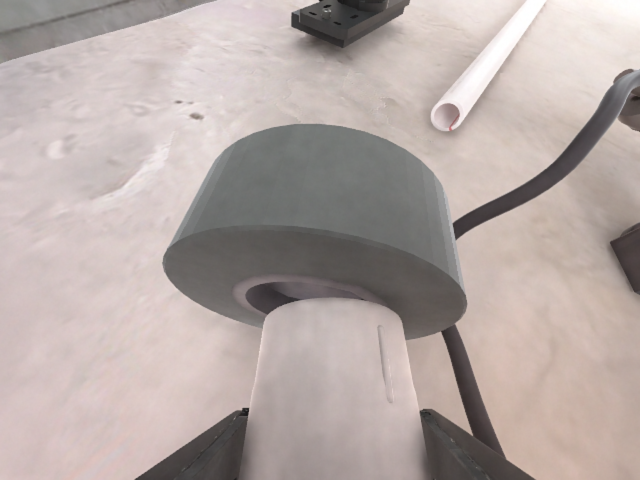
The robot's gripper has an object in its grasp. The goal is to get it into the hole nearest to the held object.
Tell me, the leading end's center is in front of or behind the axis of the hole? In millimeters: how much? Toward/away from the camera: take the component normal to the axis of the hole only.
In front, 3.5 mm
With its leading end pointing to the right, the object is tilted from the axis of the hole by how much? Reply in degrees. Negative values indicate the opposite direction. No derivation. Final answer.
-6
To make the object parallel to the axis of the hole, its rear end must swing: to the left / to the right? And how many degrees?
Left, 6°
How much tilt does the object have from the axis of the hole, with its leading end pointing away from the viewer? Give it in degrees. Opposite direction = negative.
+5
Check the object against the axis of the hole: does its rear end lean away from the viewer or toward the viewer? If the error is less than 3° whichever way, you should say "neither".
Toward
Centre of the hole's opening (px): x=310, y=309
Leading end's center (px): x=332, y=324
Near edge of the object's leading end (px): x=338, y=295
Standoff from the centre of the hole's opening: 4.9 mm
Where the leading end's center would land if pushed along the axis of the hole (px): x=333, y=309
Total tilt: 8°
